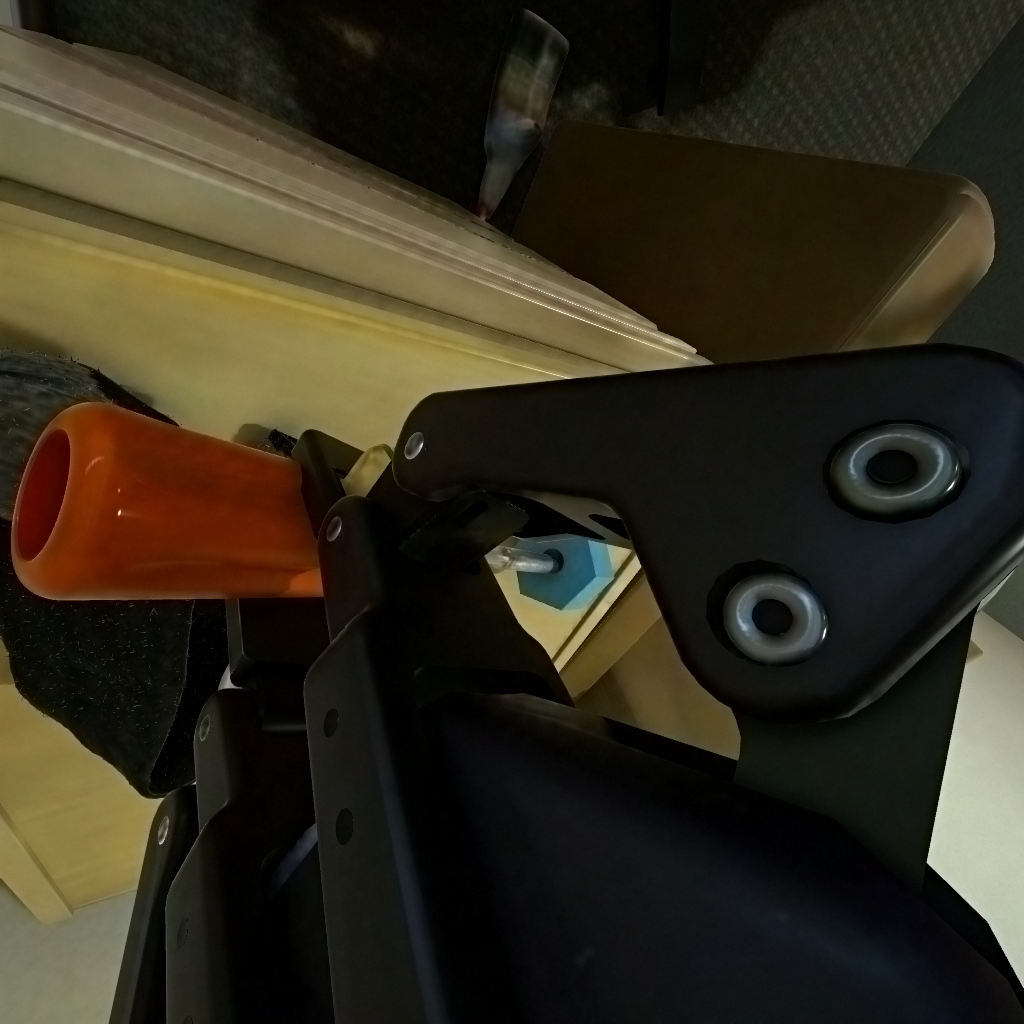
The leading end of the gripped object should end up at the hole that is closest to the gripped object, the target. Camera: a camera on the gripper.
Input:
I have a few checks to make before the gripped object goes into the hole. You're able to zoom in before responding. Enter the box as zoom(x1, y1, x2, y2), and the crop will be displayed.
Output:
zoom(500, 520, 600, 620)
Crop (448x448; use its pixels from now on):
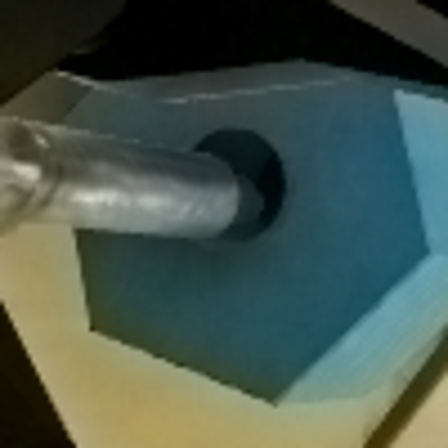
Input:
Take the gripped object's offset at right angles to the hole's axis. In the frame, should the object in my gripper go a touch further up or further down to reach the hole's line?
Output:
up
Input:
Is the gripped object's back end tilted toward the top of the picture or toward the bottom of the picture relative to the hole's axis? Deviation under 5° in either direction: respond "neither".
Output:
neither
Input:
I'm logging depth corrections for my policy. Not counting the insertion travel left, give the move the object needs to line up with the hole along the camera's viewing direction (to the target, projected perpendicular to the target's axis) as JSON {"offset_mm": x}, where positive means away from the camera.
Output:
{"offset_mm": 4.1}
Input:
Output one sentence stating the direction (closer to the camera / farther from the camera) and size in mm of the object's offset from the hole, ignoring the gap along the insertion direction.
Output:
The object is 4.1 mm closer to the camera.
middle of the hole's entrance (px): (232, 185)
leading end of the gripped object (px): (256, 203)
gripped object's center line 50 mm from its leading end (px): (48, 174)
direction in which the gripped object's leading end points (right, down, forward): [0.49, 0.16, 0.86]
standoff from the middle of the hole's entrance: 1.4 mm
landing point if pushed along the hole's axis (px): (261, 204)
